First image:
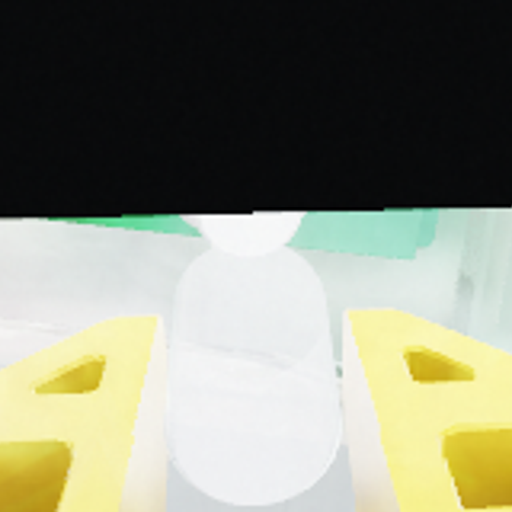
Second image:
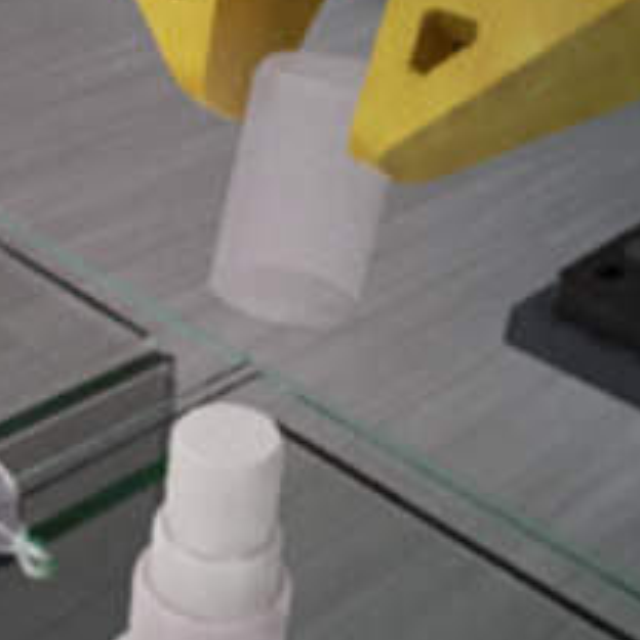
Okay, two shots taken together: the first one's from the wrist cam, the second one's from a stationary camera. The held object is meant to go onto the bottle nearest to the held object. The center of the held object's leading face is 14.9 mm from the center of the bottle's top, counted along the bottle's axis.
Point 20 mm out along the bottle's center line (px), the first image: [249, 249]
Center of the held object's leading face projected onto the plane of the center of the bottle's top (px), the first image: [248, 274]
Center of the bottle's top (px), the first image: [248, 209]
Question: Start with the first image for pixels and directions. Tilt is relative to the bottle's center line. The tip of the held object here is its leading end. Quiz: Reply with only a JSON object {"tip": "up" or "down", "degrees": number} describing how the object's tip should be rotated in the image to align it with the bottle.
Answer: {"tip": "down", "degrees": 10}
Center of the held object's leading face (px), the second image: [282, 293]
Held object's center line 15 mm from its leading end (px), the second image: [313, 163]
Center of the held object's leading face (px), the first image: [249, 310]
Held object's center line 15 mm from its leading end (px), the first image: [251, 380]
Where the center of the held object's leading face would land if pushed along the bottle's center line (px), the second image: [267, 402]
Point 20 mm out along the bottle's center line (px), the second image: [248, 279]
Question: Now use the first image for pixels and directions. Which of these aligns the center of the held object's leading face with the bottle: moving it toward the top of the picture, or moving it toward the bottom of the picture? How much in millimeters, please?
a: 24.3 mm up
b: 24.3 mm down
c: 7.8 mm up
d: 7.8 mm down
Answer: c
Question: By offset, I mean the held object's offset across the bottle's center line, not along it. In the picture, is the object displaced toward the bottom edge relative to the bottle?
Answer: Yes
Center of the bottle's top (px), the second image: [229, 432]
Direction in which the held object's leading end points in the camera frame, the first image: [-0.03, -0.28, 0.96]
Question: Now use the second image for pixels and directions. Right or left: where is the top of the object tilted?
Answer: right
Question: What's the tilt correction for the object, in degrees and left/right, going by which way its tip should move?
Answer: 5° right
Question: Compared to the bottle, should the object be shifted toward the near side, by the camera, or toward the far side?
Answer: Toward the near side, 6.8 mm.
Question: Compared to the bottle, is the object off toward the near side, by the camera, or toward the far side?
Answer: Toward the far side, 6.8 mm.
